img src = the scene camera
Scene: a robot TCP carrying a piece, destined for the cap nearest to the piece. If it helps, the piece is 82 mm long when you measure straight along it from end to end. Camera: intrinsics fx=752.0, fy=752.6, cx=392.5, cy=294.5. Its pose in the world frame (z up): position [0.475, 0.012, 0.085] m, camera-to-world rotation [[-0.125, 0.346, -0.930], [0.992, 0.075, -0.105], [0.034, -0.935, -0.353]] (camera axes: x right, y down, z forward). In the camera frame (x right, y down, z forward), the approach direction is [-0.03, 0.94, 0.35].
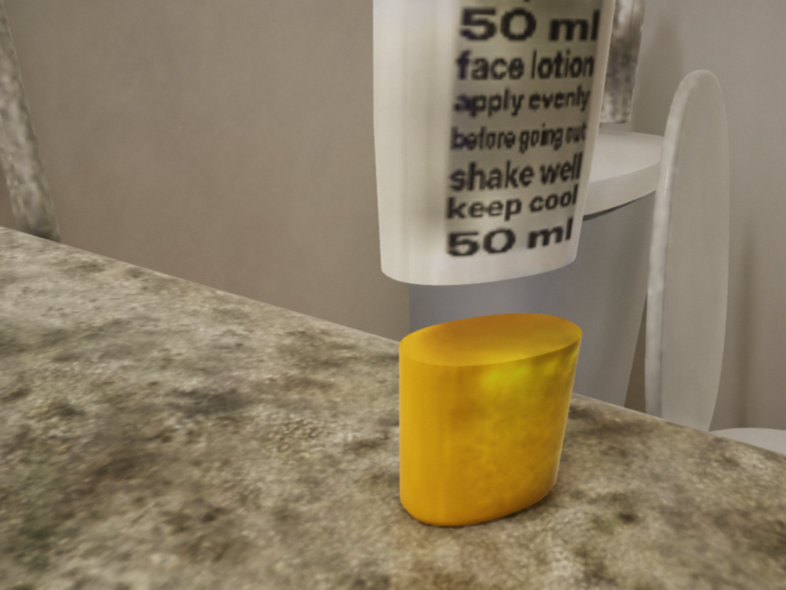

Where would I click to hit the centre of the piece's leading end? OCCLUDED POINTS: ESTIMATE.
x=481, y=261
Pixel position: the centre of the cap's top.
x=493, y=337
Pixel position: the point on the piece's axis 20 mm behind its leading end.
x=488, y=150
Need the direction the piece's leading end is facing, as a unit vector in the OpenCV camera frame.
[-0.02, 0.93, 0.36]
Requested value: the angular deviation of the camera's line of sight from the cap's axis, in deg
67
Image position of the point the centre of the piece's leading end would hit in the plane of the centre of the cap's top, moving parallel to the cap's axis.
x=475, y=341
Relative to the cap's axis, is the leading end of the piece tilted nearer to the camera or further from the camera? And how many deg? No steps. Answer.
0°
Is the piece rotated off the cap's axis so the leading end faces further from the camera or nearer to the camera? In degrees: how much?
0°
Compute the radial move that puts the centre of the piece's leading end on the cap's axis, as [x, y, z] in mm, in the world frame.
[-2.5, 3.4, 0.0]
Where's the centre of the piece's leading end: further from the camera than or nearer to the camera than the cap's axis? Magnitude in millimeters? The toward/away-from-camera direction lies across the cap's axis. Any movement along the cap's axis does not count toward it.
2.6 mm nearer
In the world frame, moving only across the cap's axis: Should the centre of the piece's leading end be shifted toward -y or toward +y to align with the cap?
+y
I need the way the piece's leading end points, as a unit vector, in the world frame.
[-0.01, 0.01, -1.00]
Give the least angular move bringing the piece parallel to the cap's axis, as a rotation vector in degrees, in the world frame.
[-1, 0, 0]
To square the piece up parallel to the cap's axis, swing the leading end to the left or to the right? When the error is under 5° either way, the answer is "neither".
neither
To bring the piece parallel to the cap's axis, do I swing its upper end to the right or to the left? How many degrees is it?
1° right
